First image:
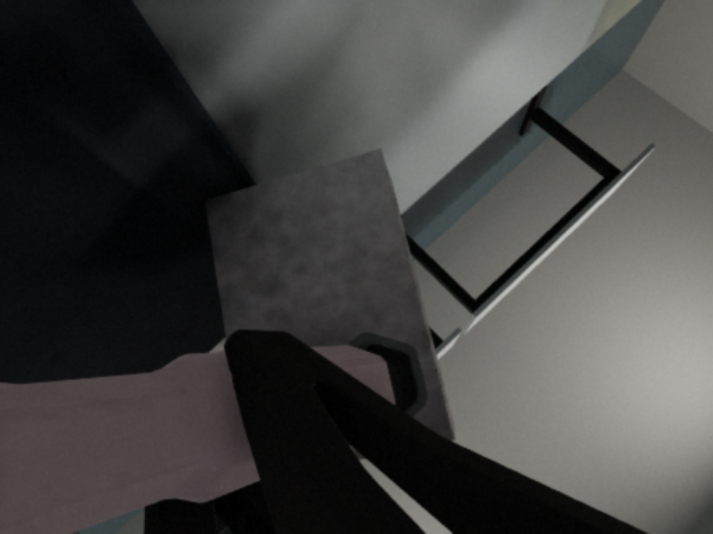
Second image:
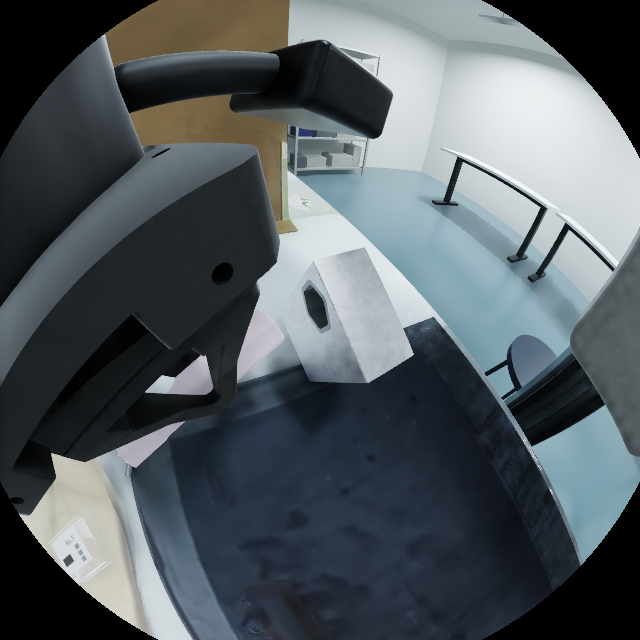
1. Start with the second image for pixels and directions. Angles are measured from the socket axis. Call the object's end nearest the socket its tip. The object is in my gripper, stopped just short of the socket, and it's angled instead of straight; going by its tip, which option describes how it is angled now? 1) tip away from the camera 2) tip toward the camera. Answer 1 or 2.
1

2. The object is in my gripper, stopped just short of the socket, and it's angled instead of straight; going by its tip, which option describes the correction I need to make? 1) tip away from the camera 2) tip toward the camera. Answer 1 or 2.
2

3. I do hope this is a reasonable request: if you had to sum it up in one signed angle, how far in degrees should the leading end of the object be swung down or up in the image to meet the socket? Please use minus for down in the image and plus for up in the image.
-18°

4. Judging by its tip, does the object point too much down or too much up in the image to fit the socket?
up

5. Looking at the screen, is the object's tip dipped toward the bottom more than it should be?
No
